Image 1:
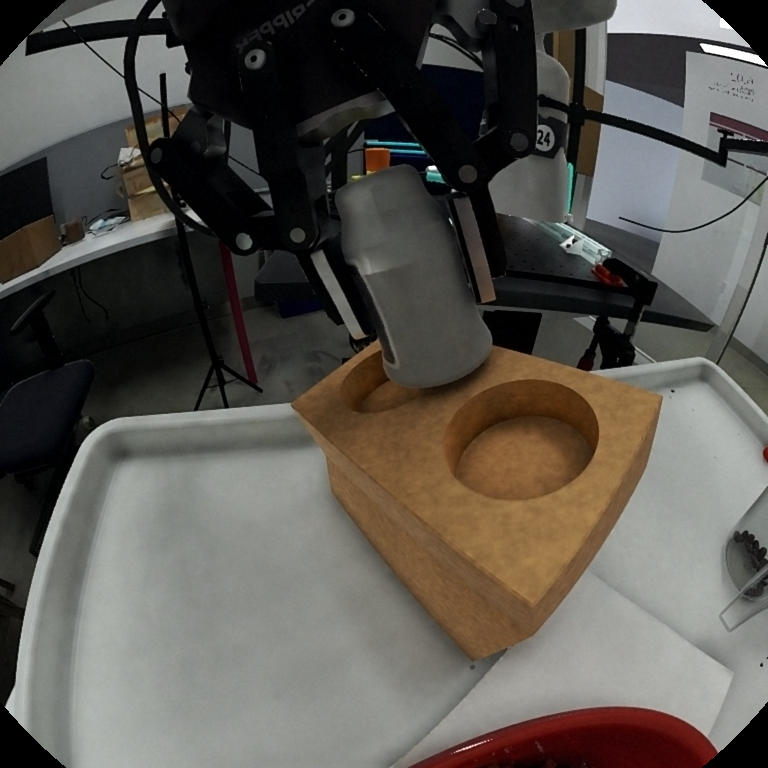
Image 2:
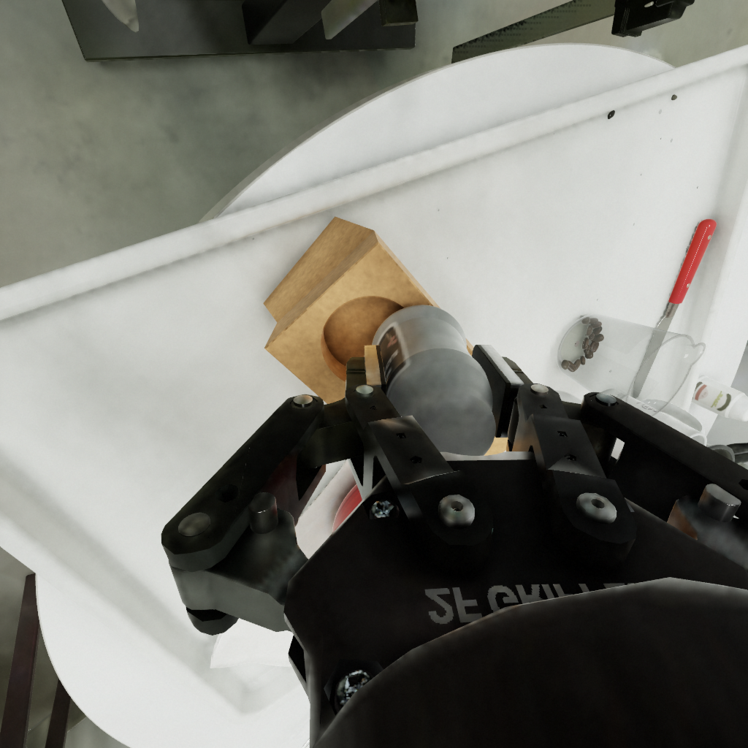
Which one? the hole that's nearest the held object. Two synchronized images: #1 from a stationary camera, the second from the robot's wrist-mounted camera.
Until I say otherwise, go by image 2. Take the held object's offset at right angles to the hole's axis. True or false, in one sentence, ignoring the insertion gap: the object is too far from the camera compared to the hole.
True, it is too far from the camera.

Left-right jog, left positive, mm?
21.0 mm
